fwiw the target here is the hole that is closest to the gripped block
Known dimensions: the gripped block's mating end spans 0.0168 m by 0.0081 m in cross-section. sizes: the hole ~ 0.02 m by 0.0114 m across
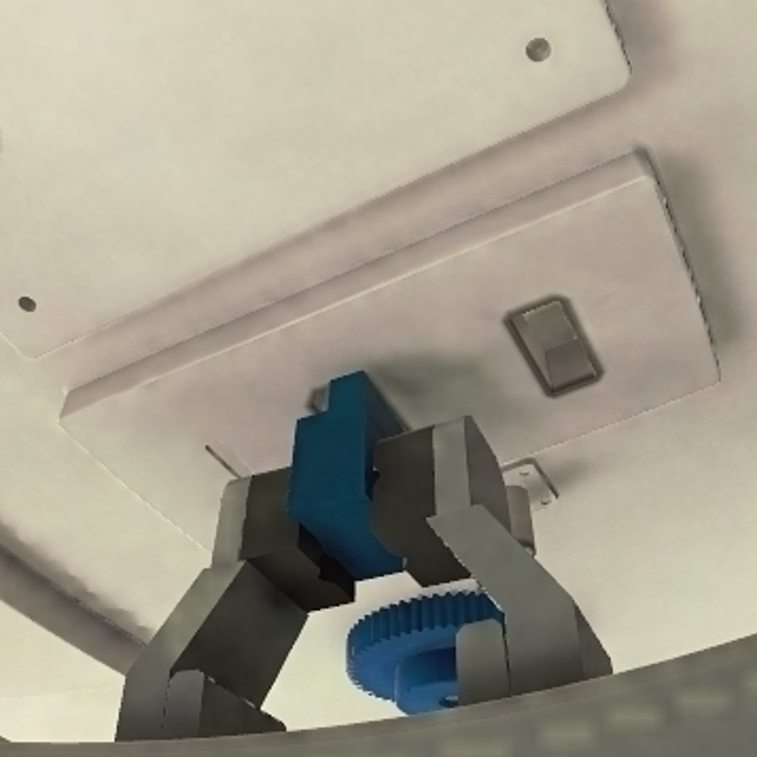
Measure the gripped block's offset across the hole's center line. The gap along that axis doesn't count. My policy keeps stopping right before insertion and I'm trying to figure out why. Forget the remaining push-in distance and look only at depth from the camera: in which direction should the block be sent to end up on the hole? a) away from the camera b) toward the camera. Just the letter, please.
a
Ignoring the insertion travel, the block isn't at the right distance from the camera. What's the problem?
It's too close to the camera.
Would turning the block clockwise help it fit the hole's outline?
No.
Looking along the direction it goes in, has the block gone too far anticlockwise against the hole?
No
